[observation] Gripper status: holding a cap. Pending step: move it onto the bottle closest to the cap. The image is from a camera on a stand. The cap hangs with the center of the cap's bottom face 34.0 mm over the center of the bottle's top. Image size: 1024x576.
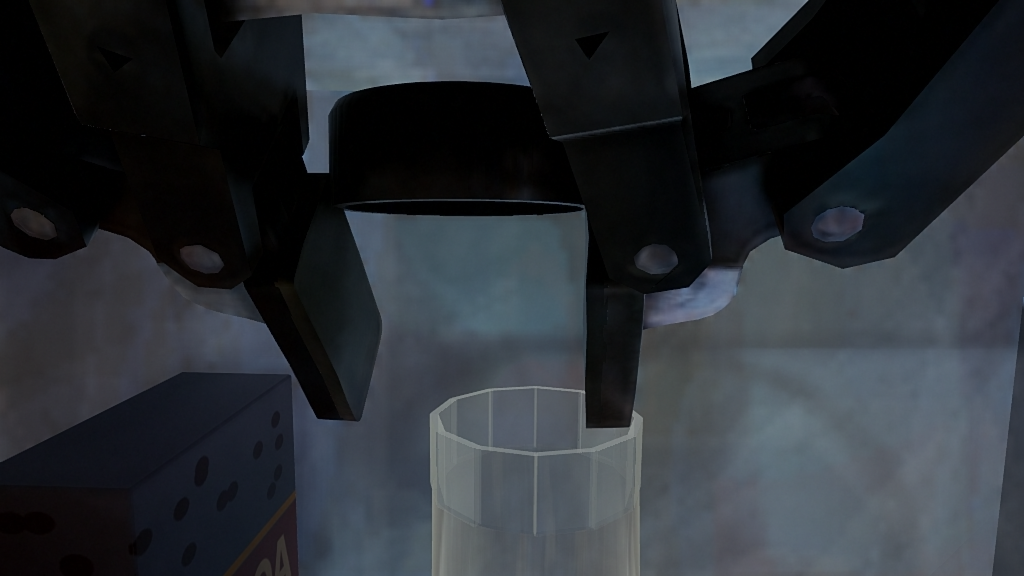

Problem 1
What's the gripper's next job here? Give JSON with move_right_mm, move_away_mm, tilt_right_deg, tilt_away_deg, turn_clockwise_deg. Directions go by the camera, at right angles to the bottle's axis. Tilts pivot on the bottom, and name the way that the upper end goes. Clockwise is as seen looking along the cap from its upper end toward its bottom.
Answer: {"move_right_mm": 11.7, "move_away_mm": 3.4, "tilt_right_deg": 0, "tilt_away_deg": -5, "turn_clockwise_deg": 0}
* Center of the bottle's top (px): (536, 415)
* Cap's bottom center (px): (465, 210)
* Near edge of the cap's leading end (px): (456, 199)
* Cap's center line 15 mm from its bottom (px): (465, 112)
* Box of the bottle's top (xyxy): [430, 386, 641, 454]
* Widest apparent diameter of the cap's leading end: 266 px
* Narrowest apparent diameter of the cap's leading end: 19 px
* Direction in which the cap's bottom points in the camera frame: [-0.01, 1.00, 0.04]
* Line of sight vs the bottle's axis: 71.9°
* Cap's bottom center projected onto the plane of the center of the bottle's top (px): (465, 421)
